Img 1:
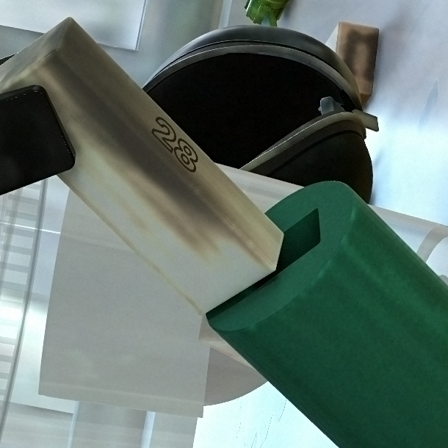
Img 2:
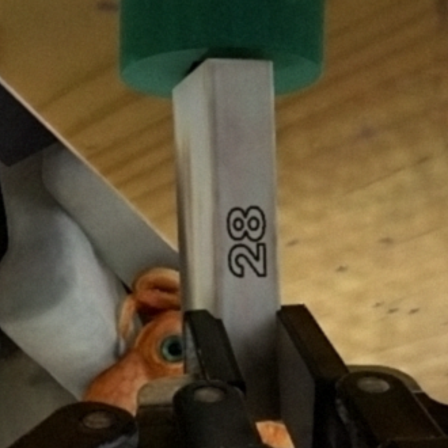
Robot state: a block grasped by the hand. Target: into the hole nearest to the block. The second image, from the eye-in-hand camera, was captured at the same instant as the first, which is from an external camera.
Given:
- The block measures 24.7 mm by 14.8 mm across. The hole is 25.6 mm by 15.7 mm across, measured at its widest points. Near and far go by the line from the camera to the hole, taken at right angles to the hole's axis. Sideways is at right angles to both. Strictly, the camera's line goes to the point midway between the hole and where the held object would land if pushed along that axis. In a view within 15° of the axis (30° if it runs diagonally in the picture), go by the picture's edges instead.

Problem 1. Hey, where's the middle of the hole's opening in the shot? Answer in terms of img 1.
[278, 254]
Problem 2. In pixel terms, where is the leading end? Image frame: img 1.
[242, 276]
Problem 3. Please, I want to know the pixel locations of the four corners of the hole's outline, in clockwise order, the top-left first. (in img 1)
[236, 267], [318, 206], [321, 242], [237, 303]
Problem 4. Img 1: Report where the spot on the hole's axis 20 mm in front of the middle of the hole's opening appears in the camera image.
[222, 200]
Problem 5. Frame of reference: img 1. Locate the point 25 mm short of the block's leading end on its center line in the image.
[172, 205]
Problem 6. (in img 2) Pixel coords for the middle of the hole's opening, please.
[219, 77]
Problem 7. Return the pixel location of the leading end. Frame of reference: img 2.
[219, 74]
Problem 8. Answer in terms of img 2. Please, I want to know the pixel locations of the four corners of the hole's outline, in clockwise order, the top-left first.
[193, 60], [265, 62], [242, 92], [179, 91]
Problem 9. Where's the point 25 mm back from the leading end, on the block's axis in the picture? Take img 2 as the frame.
[223, 189]
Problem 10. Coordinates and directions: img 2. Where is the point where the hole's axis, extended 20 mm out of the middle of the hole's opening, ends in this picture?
[218, 165]
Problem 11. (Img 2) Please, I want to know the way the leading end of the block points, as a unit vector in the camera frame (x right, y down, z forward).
[-0.04, -1.00, -0.04]
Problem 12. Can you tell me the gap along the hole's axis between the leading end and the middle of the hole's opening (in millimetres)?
2
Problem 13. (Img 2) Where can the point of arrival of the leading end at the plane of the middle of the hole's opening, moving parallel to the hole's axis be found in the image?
[219, 66]
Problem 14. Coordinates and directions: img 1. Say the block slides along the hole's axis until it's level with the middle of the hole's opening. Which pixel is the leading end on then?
[247, 280]
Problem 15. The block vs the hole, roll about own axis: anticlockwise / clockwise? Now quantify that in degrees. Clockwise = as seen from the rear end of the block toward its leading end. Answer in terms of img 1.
10.5 deg clockwise
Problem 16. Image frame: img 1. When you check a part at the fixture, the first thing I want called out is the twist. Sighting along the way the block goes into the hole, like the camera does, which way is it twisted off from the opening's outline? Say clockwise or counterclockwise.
clockwise
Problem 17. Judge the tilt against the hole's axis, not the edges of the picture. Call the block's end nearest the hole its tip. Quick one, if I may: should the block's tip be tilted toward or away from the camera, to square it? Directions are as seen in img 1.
Away
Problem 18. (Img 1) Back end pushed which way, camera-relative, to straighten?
Toward the camera.
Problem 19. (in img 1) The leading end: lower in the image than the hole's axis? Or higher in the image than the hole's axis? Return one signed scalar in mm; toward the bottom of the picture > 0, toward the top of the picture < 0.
9
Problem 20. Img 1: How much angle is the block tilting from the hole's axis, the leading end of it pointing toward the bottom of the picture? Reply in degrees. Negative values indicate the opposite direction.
1.1
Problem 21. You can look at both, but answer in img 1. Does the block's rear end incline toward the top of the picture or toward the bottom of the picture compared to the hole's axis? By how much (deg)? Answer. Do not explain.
1.1 deg up
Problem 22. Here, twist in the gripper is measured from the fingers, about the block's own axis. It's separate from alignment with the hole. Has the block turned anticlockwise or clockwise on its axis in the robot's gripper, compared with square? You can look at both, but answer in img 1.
Clockwise
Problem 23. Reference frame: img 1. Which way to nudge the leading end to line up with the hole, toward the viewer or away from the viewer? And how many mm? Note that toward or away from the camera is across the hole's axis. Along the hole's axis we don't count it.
2 mm toward
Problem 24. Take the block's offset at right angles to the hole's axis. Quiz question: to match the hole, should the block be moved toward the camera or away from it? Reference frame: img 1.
Toward it
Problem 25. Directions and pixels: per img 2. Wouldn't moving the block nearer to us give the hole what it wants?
No
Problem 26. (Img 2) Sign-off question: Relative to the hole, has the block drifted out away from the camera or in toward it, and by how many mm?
In toward the camera, 10 mm
